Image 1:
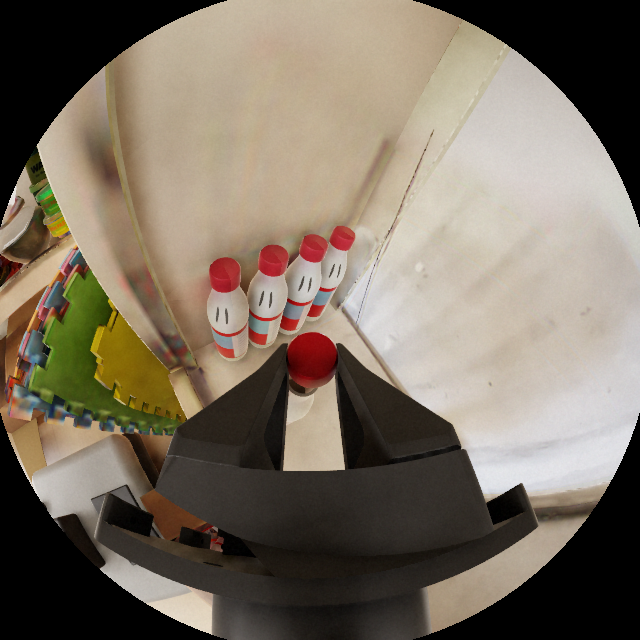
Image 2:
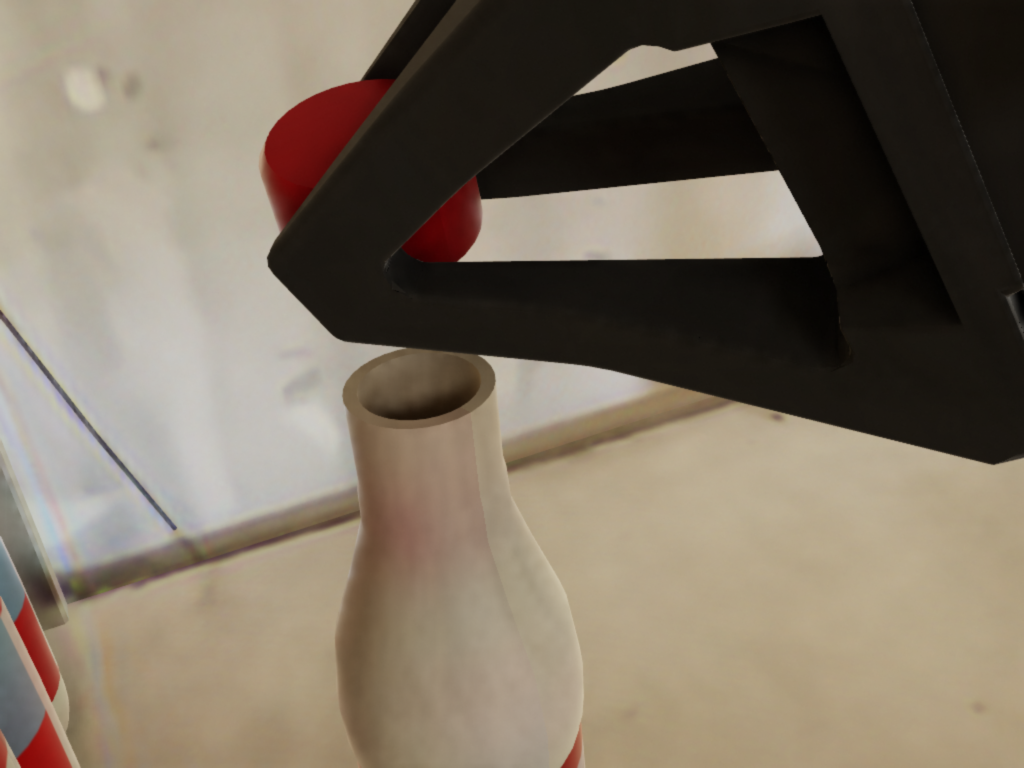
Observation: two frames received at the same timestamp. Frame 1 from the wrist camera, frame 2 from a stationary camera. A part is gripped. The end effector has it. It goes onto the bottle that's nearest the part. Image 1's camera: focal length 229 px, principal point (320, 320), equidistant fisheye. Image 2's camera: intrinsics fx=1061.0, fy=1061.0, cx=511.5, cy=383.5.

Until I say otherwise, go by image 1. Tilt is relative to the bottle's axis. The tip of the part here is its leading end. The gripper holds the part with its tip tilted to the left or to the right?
The tip is tilted to the right.
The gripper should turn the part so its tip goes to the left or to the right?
So the tip goes to the left.
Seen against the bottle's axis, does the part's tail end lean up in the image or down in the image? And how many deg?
0°
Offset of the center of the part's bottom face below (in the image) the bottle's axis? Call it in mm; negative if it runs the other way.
-2
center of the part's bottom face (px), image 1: (312, 364)
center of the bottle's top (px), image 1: (302, 379)
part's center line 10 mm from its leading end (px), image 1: (312, 357)
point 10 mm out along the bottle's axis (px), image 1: (306, 374)
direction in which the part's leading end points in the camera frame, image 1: [-0.03, 0.52, 0.85]
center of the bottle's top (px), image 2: (419, 384)
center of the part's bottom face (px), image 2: (384, 227)
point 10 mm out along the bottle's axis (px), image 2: (410, 321)
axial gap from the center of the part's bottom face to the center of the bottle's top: 24 mm
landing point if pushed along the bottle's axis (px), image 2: (408, 384)
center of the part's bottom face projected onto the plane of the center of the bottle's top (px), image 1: (302, 377)
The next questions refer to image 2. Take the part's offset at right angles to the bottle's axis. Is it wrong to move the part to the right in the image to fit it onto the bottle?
No
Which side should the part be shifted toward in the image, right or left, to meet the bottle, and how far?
Right, 1 mm
